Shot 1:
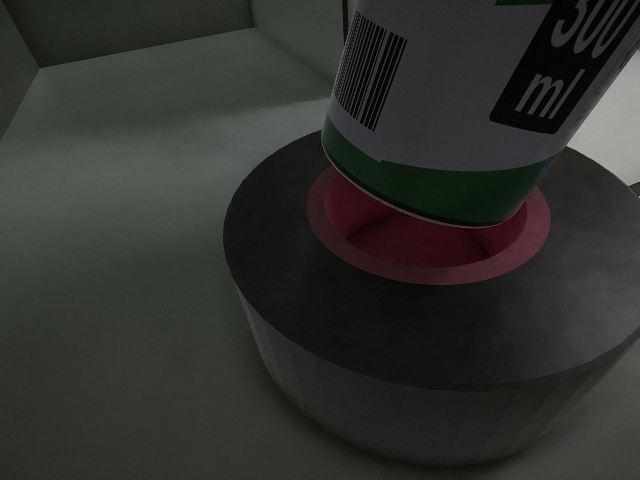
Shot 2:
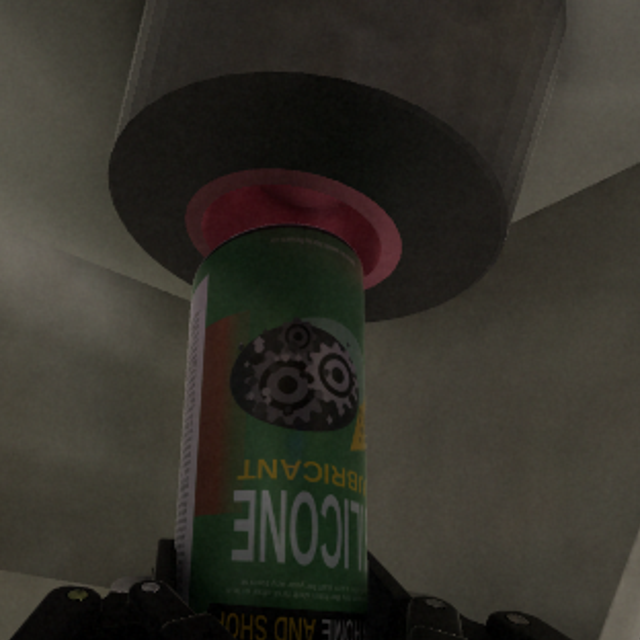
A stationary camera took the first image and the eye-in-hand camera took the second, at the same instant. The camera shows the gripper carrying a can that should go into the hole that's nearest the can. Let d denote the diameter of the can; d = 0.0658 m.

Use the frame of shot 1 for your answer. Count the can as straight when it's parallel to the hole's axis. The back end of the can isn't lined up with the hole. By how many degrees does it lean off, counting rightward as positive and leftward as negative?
+18°

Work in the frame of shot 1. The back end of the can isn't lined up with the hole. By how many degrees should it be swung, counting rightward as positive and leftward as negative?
-18°

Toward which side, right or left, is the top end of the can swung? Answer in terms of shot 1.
right

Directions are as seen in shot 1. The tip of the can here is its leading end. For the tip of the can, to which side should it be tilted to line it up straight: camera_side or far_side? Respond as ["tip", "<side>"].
["tip", "far_side"]

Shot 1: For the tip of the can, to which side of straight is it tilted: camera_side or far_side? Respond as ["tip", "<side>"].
["tip", "camera_side"]

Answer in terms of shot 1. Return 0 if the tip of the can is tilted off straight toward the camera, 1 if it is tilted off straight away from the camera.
0

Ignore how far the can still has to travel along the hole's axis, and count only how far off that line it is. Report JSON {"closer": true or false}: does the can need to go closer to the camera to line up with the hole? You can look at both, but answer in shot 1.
{"closer": false}

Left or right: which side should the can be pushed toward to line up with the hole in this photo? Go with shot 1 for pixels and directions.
right

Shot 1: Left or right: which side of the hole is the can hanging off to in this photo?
left

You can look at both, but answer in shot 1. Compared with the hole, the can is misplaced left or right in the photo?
Left
